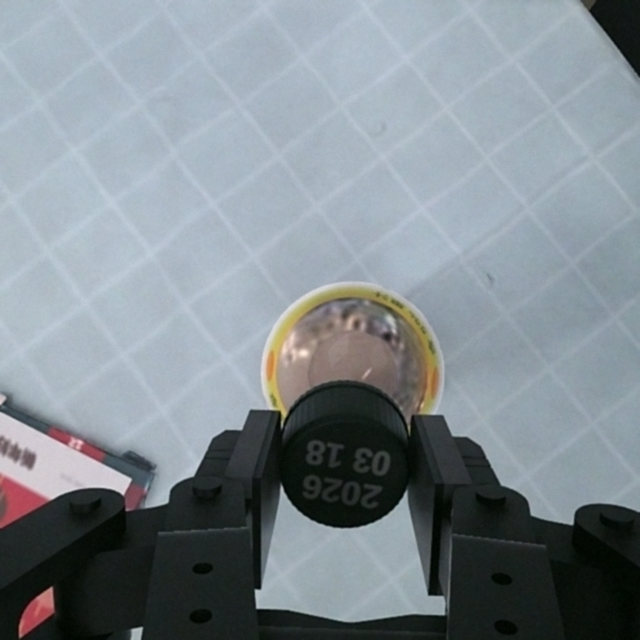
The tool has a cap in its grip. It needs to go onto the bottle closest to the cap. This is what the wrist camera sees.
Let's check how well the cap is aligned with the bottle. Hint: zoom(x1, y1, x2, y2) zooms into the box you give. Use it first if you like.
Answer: zoom(200, 340, 500, 640)
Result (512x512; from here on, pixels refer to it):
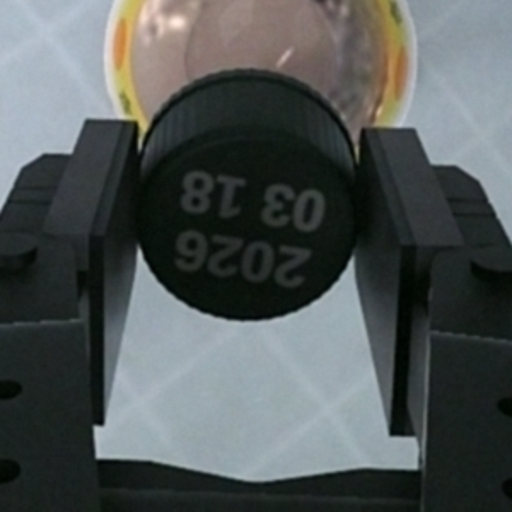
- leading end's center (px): (247, 167)
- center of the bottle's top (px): (260, 59)
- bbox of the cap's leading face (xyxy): [138, 66, 356, 261]
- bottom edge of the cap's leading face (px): (247, 261)
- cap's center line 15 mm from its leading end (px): (247, 223)
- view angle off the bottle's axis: 0°
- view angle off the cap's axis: 29°
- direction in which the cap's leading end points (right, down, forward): [0.04, -0.32, 0.95]
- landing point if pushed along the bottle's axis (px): (247, 150)
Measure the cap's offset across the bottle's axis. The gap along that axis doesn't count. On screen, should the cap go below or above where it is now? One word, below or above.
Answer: above
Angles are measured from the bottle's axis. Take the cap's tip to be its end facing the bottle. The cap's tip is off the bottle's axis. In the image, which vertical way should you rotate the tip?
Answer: Down
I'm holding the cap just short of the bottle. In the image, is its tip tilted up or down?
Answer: Up
